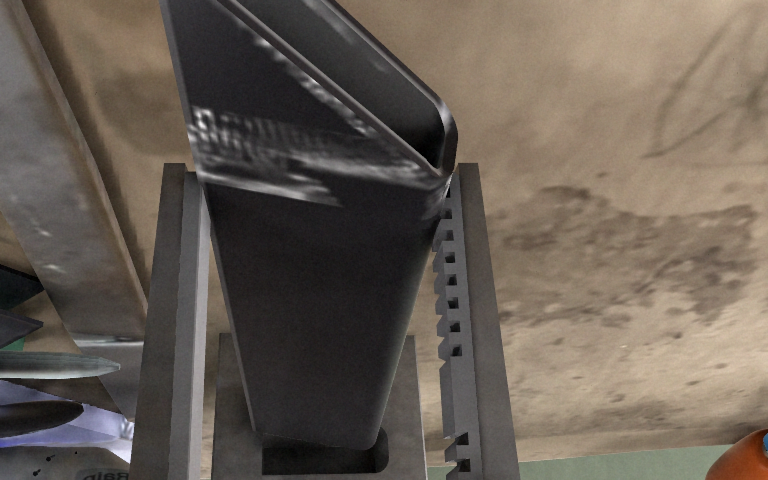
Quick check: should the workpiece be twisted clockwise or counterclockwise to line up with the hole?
counterclockwise
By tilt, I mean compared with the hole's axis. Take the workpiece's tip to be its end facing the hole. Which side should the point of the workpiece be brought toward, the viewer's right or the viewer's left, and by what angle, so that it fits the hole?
The viewer's left, 4.1°
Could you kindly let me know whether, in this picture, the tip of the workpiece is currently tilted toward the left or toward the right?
The tip is tilted toward the right.
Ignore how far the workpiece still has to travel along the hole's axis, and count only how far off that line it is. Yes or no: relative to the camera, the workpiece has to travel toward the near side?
Yes
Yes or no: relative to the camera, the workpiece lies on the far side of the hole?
Yes
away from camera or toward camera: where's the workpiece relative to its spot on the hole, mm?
away from camera, 8.2 mm
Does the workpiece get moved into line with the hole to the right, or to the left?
right
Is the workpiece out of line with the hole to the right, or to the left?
left
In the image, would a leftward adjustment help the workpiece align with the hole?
No
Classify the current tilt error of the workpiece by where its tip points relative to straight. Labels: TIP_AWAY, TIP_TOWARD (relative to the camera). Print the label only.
TIP_AWAY
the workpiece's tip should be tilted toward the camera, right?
yes
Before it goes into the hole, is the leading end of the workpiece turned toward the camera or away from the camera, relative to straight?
away
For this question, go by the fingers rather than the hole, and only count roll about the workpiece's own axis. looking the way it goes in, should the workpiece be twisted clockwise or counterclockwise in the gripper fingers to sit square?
counterclockwise
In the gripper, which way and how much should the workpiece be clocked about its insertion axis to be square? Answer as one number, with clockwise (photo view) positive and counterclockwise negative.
-11.9°
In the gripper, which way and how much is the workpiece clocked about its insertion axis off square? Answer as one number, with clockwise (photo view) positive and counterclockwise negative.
11.9°
